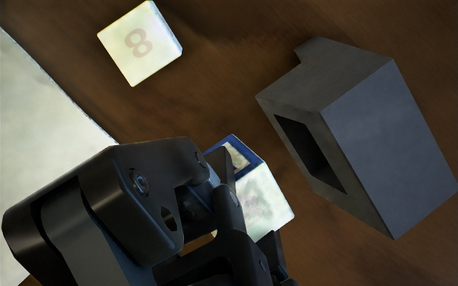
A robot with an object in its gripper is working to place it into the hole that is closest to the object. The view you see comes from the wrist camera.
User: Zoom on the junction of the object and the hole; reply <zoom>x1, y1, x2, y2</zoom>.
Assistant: <zoom>210, 40, 400, 230</zoom>
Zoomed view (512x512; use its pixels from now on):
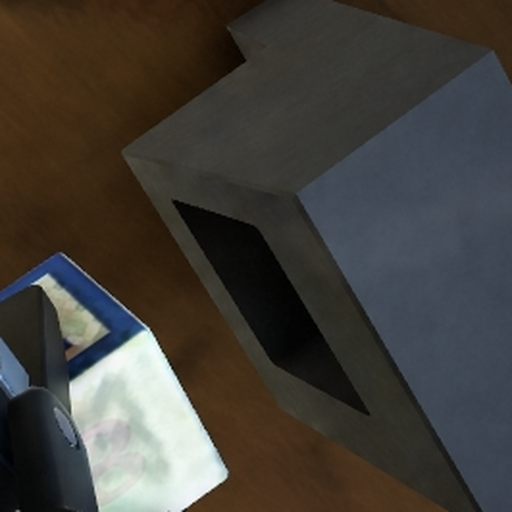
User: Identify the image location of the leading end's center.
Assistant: (144, 359)
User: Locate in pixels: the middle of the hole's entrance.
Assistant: (265, 302)
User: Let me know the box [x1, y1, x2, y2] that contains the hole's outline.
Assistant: [169, 197, 373, 419]
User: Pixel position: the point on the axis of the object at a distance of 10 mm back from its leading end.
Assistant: (89, 399)
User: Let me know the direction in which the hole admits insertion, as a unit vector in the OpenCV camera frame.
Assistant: [0.81, -0.58, 0.12]
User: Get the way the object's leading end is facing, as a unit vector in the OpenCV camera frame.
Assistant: [0.81, -0.57, 0.13]
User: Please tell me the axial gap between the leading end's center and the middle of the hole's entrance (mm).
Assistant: 22.2
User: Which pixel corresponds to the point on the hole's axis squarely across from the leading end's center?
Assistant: (152, 386)
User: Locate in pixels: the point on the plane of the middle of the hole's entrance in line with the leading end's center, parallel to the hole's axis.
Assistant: (263, 272)
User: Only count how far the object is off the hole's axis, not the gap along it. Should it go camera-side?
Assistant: No.
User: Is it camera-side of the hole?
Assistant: Yes.
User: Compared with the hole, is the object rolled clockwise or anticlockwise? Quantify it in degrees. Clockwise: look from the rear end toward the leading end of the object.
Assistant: 14° clockwise
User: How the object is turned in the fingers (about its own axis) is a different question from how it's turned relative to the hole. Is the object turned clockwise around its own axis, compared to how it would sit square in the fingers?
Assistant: Yes
